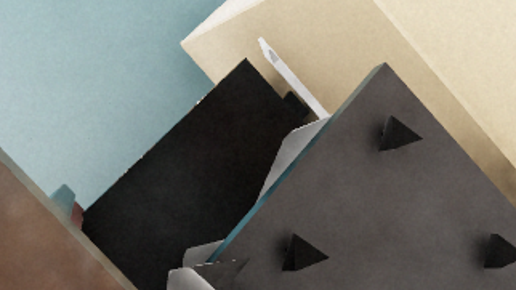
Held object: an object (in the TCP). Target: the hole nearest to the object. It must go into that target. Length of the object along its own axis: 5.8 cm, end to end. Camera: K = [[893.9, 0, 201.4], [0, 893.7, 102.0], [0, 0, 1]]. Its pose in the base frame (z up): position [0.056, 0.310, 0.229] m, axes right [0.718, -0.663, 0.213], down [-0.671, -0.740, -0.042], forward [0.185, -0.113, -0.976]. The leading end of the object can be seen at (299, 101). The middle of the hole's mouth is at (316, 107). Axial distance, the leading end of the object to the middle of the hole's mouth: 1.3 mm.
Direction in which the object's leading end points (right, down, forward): [0.70, -0.67, 0.25]
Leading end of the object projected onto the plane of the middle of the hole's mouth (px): (303, 97)

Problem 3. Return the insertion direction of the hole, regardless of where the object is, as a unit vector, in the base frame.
[1.00, 0.00, 0.00]

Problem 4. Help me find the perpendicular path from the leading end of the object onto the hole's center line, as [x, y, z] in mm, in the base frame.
[0.0, -2.9, 2.2]

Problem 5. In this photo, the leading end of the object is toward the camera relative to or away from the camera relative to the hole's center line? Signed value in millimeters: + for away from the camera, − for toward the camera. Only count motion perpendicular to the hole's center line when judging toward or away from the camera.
1.6

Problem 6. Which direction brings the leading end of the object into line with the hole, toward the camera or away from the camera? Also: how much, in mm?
Toward, 1.6 mm

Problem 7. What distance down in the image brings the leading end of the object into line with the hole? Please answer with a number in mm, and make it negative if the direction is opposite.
3.3

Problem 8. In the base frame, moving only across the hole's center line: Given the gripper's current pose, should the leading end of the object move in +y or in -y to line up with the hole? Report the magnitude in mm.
-y, 2.9 mm

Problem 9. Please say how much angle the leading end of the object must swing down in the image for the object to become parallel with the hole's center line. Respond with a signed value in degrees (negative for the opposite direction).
1

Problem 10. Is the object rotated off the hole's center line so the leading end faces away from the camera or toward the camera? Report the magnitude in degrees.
Away, 4°

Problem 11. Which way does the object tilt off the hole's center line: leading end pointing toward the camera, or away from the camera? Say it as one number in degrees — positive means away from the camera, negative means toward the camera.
4
